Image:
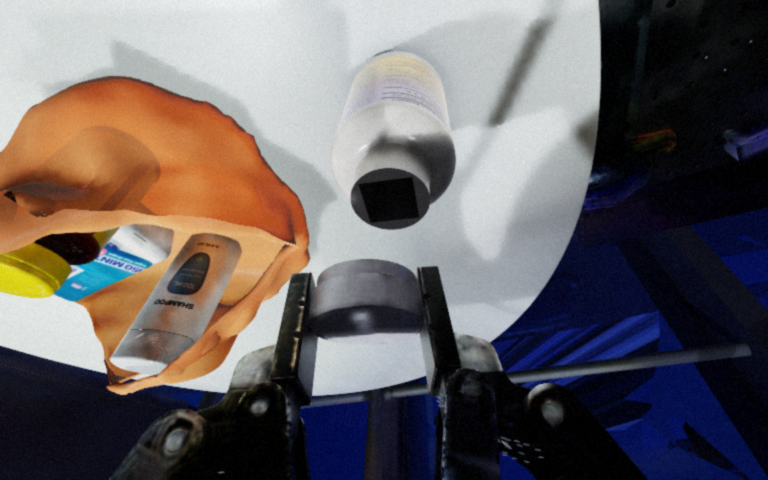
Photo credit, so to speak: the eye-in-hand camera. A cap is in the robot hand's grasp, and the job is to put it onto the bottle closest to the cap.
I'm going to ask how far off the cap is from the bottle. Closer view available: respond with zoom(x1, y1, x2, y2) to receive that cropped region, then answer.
zoom(270, 120, 510, 360)
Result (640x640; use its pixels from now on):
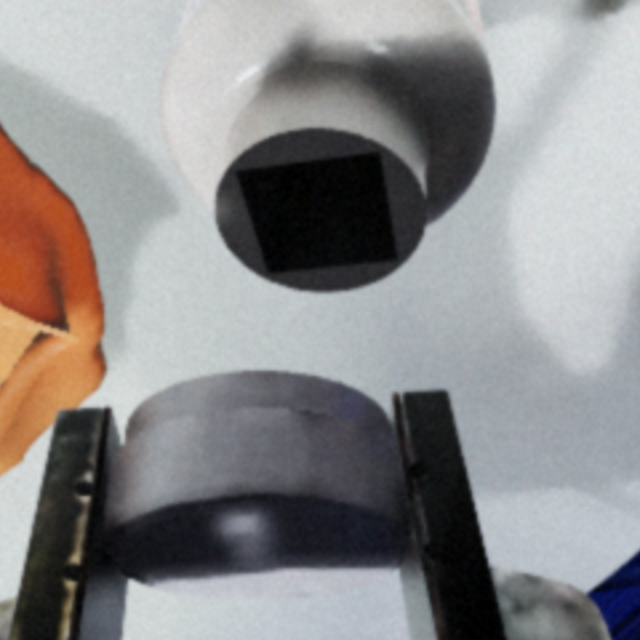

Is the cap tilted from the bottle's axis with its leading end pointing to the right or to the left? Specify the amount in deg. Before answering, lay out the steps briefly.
Leading end at (259, 438)
10 mm back along its center line: (259, 507)
If it were straight, that would be at (252, 502)
The difference has a component of 7.3 px to the right
At about 7.69 px/mm, that's 7.3 / 7.69 = 0.9 mm
Its tail end leans asin(0.9 / 10) = 5° that way, so its leading end points to the left
Final answer: 5° left

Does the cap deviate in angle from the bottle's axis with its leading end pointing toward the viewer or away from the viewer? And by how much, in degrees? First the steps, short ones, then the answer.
If it were straight, the cap would be seen about 56° from end-on
It's seen about 64° from end-on
Its tail end leans 64 - 56 = 8° away from the viewer, so its leading end points toward the viewer
Final answer: 8° toward

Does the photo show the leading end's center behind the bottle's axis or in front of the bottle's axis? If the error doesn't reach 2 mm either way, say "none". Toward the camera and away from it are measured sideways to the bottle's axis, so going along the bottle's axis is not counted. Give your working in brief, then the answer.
Leading end at (259, 438), bottle at (319, 218)
Gap along the axis ≈ 30.8 mm
Pushed straight on, it lands at (277, 281)
Its miss has a component of 66.8 px away from the viewer
Scale that way ≈ 4.71 px/mm
Offset = 66.8 / 4.71 = 14.2 mm
Final answer: Behind
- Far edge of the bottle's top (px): (311, 293)
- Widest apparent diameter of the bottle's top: 212 px
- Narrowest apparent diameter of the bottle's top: 163 px
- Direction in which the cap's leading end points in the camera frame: [-0.03, -0.82, 0.57]
